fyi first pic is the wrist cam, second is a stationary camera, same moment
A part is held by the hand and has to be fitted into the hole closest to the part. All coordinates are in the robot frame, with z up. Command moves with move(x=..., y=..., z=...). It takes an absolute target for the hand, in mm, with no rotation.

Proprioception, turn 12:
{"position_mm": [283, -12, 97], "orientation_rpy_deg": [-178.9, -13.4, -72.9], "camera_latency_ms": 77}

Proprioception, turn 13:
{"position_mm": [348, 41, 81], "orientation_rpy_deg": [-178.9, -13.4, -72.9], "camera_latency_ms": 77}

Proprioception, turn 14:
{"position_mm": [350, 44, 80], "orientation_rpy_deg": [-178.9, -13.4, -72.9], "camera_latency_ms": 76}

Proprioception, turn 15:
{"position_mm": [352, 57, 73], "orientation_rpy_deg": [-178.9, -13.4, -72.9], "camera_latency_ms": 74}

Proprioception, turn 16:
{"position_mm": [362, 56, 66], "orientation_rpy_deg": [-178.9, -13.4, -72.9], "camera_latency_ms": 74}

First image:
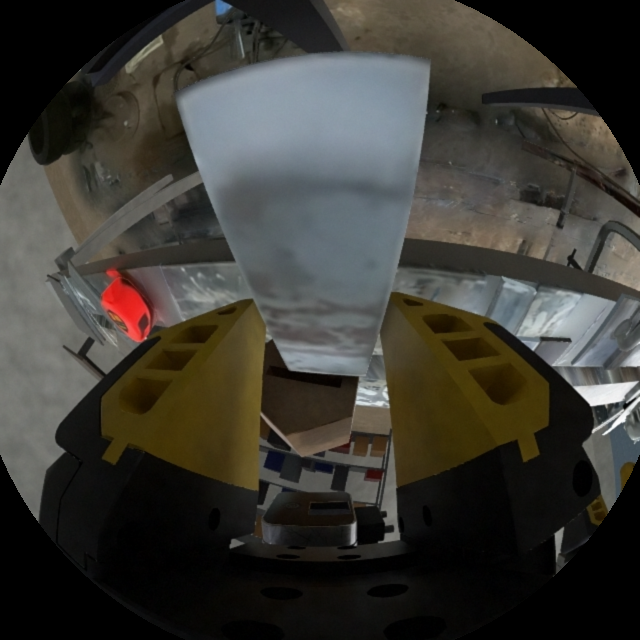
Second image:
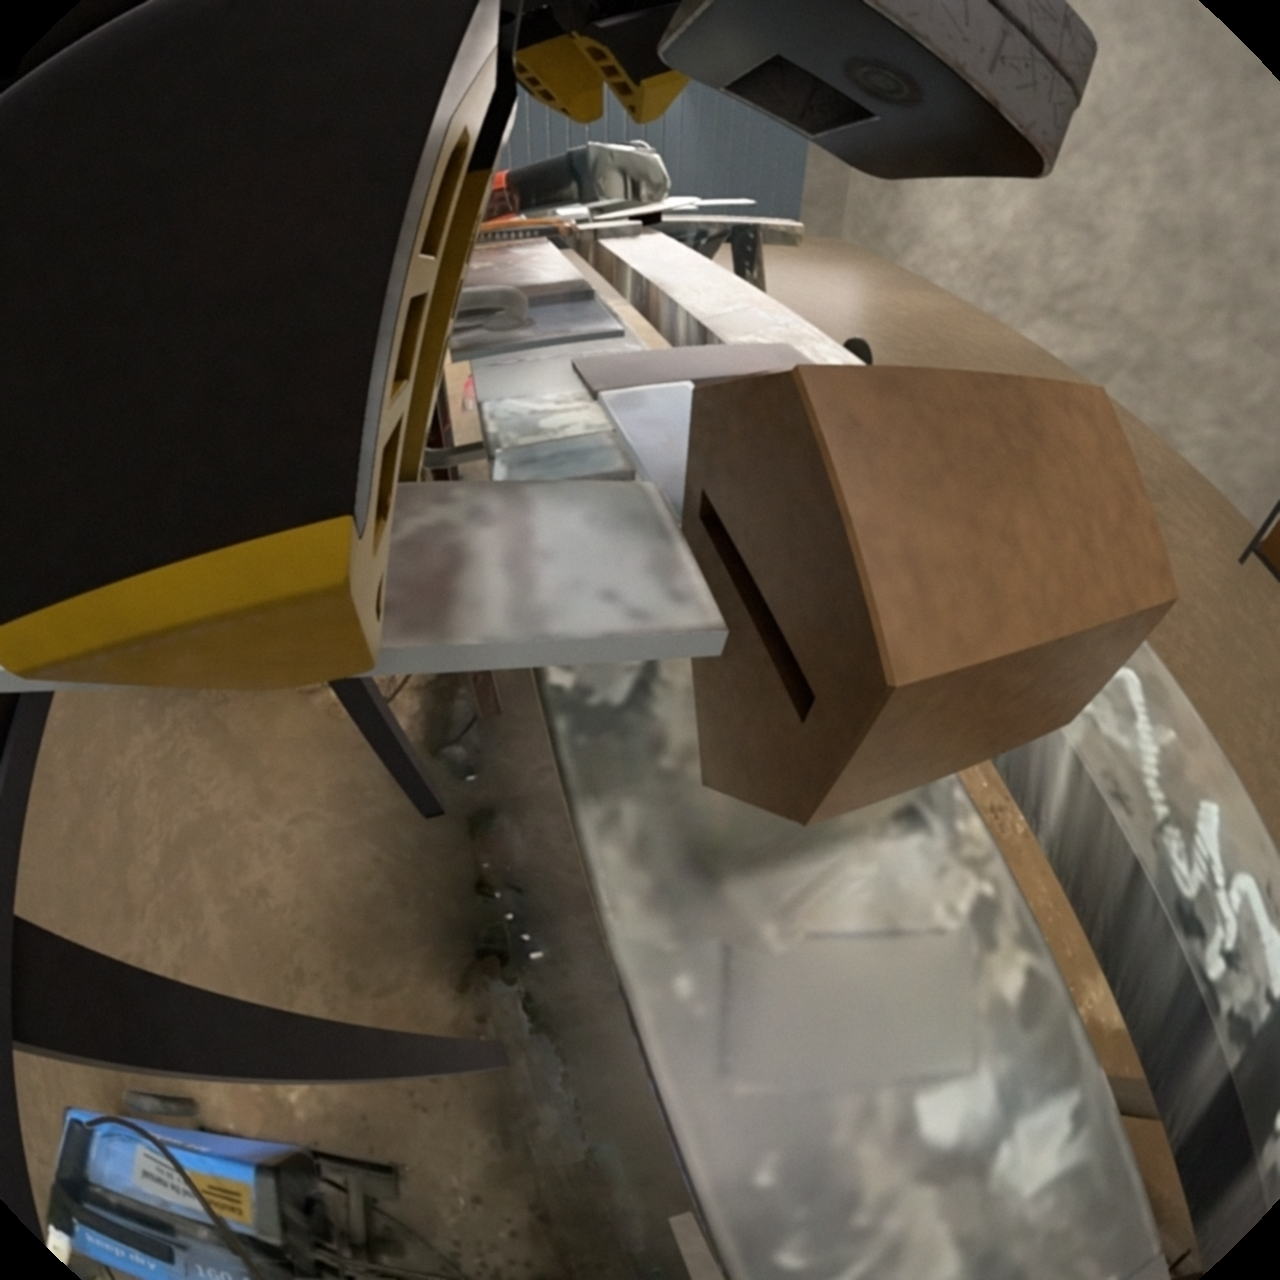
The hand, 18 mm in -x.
move(x=344, y=56, z=66)
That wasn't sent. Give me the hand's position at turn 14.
[350, 44, 80]
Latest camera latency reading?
74 ms
